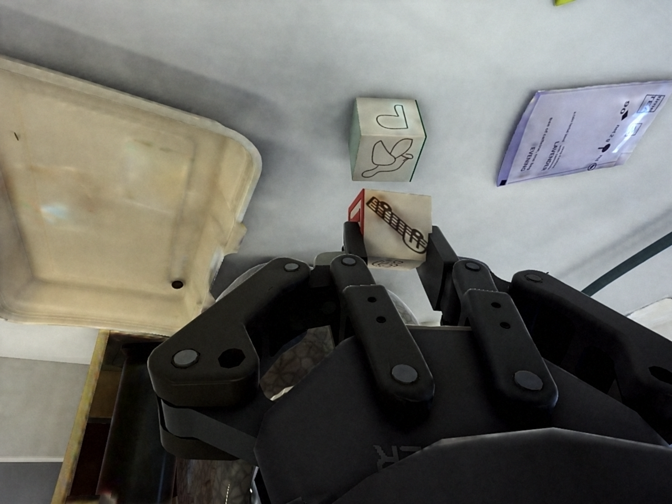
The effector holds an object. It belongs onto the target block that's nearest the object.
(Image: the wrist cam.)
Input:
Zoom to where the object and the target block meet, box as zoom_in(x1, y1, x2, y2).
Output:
zoom_in(270, 110, 460, 300)
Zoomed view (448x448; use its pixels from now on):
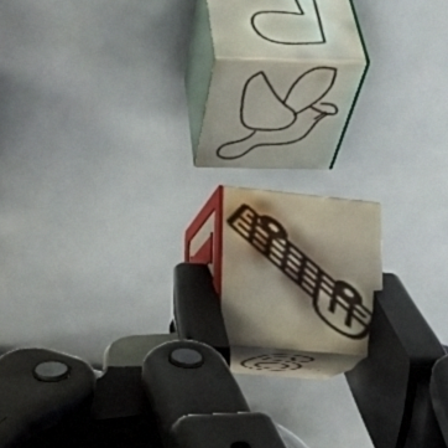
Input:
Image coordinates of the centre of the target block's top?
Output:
[277, 118]
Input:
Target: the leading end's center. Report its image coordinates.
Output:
[277, 217]
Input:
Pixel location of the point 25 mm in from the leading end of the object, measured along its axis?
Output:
[274, 343]
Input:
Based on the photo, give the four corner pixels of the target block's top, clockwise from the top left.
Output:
[213, 56], [371, 62], [332, 171], [193, 168]
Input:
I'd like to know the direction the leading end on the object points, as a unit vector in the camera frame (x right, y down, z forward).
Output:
[0.05, -0.98, 0.20]
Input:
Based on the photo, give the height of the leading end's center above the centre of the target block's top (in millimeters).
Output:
24.5 mm
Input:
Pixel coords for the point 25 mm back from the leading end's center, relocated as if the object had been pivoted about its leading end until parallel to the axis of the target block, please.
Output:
[297, 321]
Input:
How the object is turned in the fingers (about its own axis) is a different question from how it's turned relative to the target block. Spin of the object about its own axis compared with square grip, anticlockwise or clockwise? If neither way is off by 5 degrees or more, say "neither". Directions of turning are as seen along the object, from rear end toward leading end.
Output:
clockwise
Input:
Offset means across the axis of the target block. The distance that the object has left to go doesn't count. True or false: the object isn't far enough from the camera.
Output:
False
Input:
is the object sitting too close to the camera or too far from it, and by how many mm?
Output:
too far from the camera, 2.1 mm
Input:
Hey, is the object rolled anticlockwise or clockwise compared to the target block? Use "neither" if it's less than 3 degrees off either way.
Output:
clockwise
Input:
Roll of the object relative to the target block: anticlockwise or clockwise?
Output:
clockwise
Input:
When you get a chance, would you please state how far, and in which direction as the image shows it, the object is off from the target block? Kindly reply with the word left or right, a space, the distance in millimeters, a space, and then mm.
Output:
left 4.0 mm
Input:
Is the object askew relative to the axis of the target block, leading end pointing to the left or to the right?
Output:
right
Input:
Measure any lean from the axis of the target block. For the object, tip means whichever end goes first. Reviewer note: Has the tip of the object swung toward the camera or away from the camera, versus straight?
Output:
The tip has swung 21.4° toward the camera.
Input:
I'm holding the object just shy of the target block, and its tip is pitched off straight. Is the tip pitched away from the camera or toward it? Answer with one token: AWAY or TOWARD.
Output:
TOWARD
